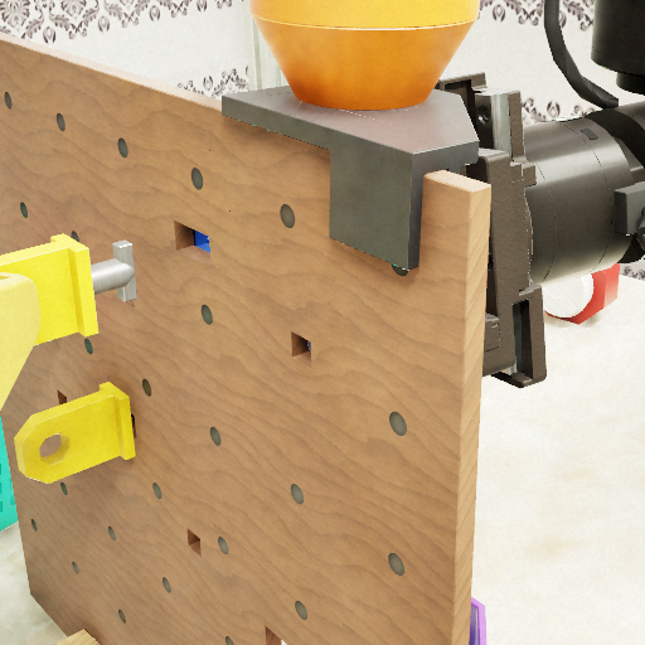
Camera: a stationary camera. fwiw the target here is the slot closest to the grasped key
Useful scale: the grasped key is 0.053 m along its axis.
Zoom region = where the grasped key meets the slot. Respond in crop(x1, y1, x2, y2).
crop(0, 140, 300, 440)
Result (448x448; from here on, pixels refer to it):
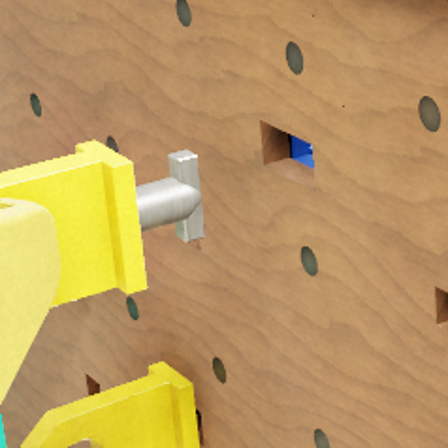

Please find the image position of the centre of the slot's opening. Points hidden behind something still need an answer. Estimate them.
(287, 155)

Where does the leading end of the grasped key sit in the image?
(196, 193)

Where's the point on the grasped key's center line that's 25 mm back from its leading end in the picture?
(68, 229)

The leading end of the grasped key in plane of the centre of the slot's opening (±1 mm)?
no

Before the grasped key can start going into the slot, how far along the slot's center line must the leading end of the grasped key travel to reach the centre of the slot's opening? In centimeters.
1.95 cm

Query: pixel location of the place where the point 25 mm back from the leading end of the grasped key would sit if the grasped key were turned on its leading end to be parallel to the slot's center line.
(68, 230)

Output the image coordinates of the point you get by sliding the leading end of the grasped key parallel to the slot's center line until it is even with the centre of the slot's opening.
(288, 167)

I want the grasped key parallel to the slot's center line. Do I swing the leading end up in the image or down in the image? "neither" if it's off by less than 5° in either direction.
neither

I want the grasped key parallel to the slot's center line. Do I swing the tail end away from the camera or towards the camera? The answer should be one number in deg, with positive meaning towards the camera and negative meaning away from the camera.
+1

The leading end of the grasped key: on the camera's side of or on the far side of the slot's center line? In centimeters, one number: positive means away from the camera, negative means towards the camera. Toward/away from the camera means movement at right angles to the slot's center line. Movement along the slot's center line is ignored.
+0.11

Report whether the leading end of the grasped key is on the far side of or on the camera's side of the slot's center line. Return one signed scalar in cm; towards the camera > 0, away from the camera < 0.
-0.11
